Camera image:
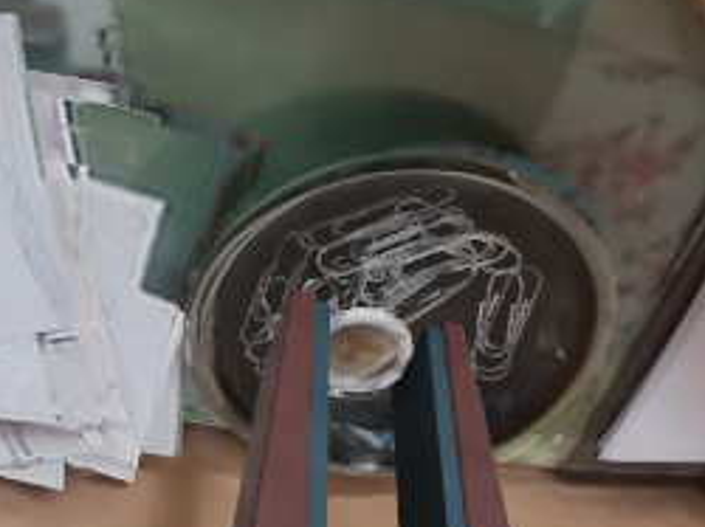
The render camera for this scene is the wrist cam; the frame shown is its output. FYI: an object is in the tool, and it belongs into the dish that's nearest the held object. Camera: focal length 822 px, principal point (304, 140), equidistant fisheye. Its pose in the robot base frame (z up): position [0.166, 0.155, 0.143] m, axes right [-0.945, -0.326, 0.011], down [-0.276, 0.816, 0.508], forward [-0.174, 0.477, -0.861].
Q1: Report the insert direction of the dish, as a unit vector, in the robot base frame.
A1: [0.00, 0.00, -1.00]

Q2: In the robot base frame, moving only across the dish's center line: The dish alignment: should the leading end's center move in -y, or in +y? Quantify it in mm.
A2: +y, 4.8 mm

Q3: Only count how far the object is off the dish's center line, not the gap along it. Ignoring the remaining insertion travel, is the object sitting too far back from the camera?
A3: No.

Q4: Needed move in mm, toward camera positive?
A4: -10.0 mm

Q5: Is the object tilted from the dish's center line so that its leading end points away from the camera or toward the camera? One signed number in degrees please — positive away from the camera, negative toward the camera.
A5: 4

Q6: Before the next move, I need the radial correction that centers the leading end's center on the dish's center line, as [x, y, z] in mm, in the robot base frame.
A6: [-12.6, 4.8, 0.0]

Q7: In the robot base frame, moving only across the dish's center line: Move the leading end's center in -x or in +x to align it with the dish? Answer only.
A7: -x

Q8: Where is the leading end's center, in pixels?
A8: (360, 348)

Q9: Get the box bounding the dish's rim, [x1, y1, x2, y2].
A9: [197, 172, 605, 471]

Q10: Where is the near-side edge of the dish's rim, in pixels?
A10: (388, 174)

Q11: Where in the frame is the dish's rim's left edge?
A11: (200, 370)

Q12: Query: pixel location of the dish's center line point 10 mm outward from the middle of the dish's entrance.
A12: (411, 383)

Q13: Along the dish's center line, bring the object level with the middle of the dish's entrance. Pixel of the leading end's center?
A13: (357, 319)

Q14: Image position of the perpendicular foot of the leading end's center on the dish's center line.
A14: (410, 377)
